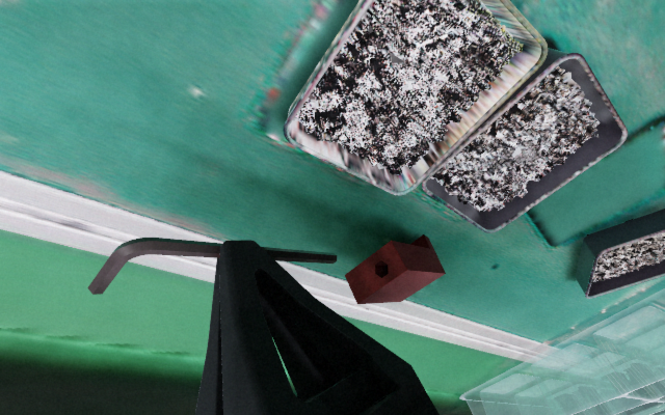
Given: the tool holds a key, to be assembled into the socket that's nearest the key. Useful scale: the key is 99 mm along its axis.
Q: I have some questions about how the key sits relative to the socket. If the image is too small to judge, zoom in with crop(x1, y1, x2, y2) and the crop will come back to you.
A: crop(280, 190, 410, 320)
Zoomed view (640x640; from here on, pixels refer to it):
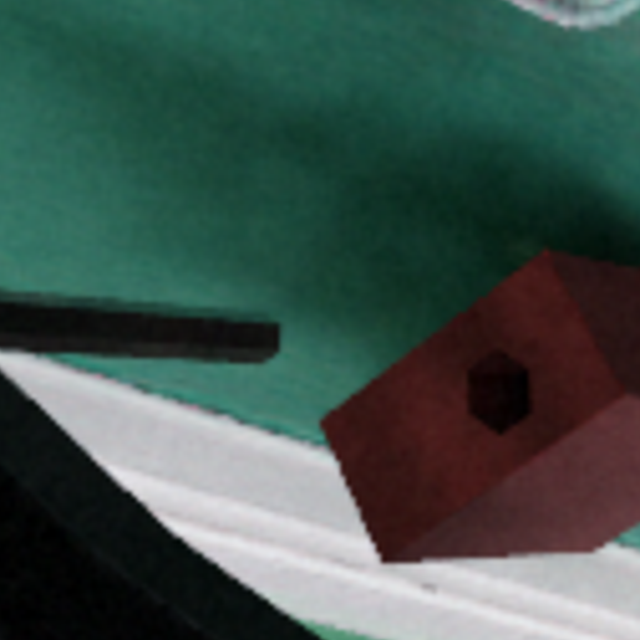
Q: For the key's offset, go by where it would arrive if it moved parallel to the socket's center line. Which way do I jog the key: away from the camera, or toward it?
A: toward
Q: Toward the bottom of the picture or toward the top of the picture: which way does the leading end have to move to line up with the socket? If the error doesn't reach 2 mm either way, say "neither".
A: down
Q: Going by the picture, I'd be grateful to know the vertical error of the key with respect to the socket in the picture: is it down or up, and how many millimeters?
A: Up, 3.2 mm
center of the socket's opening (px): (498, 391)
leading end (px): (263, 338)
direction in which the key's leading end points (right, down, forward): [0.64, 0.16, 0.76]
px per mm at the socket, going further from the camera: 7.4
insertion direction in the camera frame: [0.64, 0.18, 0.75]
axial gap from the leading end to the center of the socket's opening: 32.5 mm
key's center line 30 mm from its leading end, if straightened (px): (54, 315)
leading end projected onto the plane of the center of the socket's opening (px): (436, 357)
